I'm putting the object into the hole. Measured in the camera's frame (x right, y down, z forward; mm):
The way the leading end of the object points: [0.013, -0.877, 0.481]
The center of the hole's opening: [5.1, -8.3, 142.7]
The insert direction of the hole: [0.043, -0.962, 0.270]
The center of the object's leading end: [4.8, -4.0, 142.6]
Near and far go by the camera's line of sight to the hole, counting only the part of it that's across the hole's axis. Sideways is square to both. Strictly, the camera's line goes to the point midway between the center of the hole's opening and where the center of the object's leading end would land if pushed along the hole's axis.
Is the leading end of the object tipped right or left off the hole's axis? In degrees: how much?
1.9° left
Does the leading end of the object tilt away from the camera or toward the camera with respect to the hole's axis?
away
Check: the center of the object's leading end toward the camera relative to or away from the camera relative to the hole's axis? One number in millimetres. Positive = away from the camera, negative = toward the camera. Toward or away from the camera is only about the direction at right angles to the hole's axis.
1.0
